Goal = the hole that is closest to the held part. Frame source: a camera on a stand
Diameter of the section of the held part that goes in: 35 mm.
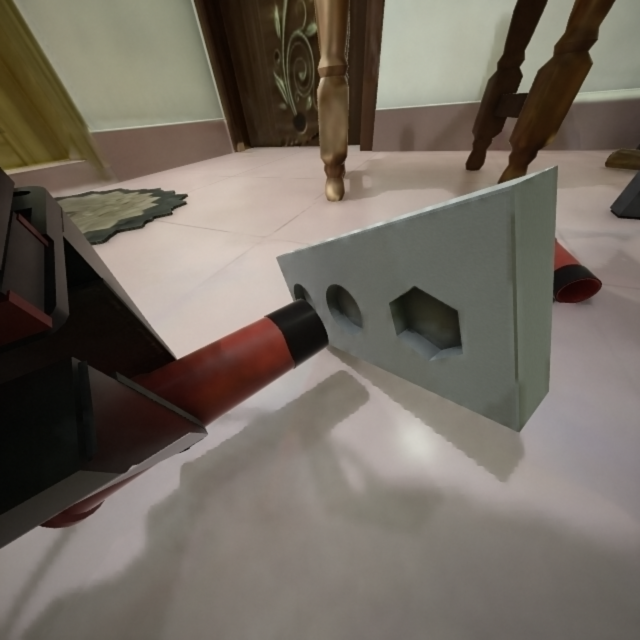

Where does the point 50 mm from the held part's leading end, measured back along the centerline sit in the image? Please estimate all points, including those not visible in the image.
[237, 366]
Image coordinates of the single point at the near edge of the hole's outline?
[356, 303]
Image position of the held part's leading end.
[312, 323]
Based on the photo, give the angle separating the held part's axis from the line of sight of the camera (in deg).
72 degrees
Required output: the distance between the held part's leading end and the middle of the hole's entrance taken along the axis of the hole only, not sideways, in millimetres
22.9 mm
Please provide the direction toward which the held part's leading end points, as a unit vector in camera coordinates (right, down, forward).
[0.81, -0.47, 0.35]
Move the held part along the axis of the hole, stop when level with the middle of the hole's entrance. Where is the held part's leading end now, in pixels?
[340, 308]
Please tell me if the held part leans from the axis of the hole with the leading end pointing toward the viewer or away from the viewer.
toward
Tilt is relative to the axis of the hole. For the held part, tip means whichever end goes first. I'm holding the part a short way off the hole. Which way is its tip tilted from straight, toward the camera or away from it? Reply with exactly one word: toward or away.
toward
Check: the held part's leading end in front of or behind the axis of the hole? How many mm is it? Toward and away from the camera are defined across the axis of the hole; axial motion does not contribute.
behind, 1.2 mm
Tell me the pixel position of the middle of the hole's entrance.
[342, 310]
